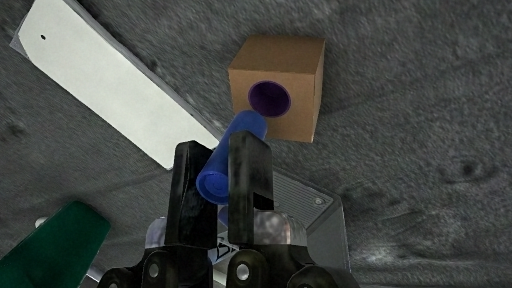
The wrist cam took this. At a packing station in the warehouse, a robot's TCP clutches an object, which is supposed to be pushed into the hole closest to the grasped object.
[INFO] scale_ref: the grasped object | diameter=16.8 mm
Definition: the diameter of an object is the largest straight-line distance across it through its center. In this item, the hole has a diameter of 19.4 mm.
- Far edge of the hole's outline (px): (262, 114)
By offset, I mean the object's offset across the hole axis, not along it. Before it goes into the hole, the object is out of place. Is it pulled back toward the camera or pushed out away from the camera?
Pushed out
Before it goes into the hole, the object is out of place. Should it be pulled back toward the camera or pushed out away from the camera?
Pulled back
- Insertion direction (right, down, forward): [0.27, -0.65, 0.71]
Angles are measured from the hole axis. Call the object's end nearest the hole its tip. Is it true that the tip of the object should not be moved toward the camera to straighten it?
No
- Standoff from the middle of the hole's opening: 14 mm
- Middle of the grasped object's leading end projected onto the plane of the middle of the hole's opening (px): (258, 108)
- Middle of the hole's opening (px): (269, 99)
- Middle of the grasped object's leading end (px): (250, 125)
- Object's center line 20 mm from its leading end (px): (237, 149)
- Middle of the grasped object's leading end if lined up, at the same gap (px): (261, 117)
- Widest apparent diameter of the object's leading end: 36 px
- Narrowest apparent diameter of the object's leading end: 29 px
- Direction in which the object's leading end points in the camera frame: [0.26, -0.55, 0.80]
